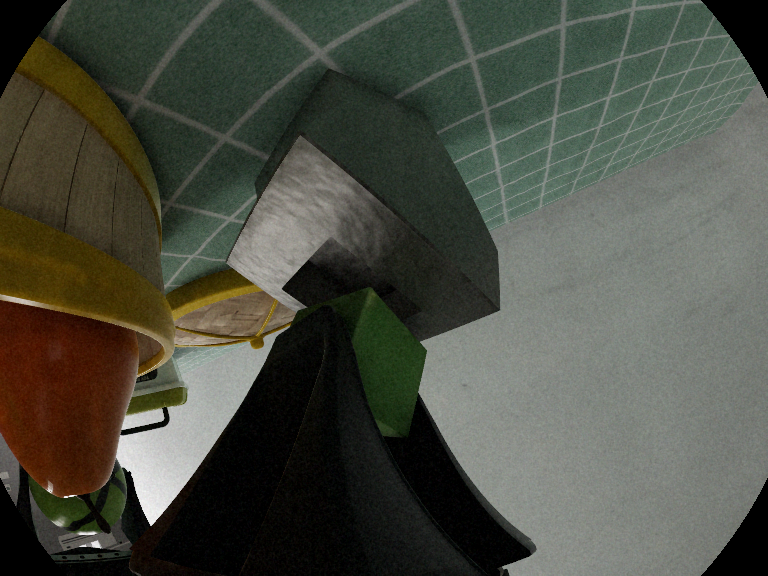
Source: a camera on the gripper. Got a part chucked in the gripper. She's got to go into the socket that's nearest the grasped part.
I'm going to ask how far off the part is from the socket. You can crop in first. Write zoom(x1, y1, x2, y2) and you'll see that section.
zoom(180, 130, 490, 440)
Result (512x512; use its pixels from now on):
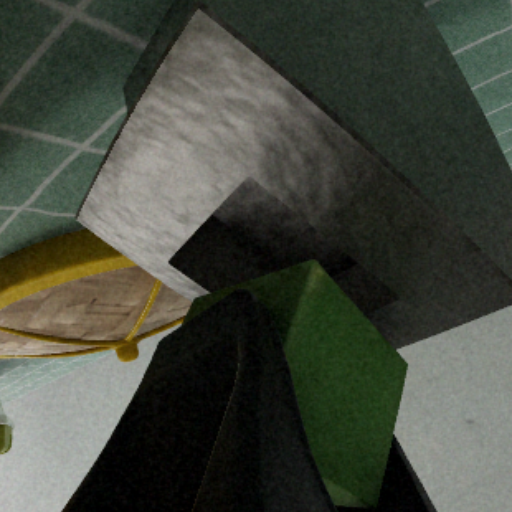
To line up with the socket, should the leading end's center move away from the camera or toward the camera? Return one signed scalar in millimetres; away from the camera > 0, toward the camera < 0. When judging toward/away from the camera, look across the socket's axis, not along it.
-5.7
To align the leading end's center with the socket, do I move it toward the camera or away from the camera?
Toward
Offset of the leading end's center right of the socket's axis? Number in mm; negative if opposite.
8.8
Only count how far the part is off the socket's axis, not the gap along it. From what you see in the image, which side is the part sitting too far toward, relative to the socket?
The right
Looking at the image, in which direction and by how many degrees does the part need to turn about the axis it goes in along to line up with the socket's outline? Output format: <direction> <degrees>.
counterclockwise 14
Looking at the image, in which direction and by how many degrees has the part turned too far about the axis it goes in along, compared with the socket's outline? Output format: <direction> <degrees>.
clockwise 14
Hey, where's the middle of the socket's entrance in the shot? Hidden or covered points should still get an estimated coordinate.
[273, 278]
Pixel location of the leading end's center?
[299, 329]
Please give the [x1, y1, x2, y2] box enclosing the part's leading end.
[193, 254, 410, 379]
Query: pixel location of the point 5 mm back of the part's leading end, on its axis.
[292, 349]
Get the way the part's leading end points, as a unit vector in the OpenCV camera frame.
[0.25, -0.71, 0.65]
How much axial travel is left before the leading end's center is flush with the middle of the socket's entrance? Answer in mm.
5.8 mm
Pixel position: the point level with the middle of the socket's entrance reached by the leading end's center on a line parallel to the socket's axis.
[307, 307]
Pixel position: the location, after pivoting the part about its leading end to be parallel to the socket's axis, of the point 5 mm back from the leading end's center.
[292, 349]
